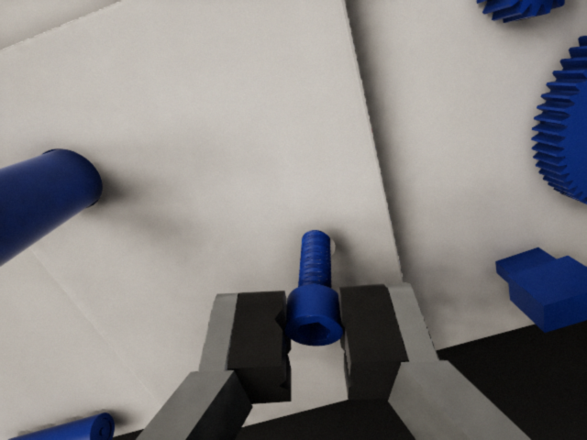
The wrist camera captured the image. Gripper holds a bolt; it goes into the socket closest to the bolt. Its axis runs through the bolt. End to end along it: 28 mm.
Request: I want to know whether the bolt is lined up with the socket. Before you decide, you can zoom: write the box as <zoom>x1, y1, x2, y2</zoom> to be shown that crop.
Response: <zoom>210, 160, 420, 370</zoom>
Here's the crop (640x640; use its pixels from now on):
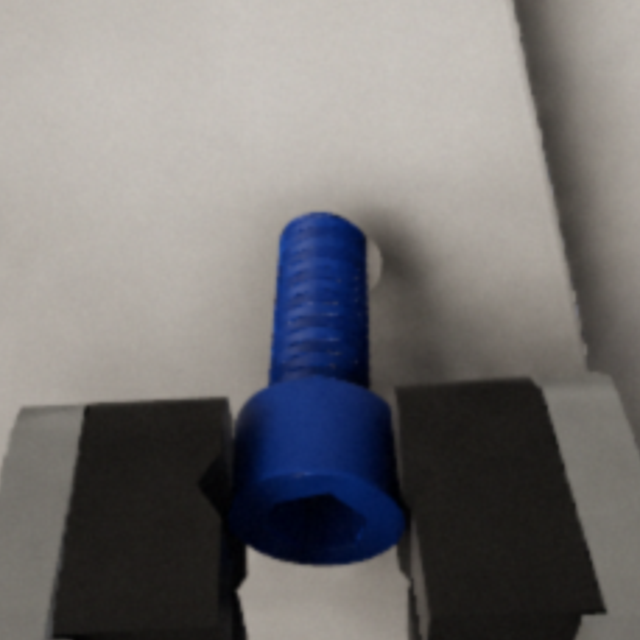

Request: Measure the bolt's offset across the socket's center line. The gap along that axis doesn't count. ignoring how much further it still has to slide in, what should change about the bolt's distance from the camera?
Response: make it farther

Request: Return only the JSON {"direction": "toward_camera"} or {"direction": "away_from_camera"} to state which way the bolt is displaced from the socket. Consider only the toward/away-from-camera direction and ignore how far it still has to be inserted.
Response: {"direction": "toward_camera"}

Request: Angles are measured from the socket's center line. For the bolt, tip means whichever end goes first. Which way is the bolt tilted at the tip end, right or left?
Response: Right

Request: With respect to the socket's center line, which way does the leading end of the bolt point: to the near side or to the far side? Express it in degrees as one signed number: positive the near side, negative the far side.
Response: 13

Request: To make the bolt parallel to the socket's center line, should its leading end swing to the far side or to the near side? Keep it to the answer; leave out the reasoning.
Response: far side
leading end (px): (322, 241)
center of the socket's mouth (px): (336, 267)
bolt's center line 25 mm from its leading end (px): (316, 481)
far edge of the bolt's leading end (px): (332, 272)
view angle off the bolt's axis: 44°
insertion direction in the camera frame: [-0.05, -0.43, 0.90]
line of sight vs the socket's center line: 31°
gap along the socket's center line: 6.8 mm
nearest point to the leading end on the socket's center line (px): (346, 303)
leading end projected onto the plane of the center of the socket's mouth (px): (314, 208)
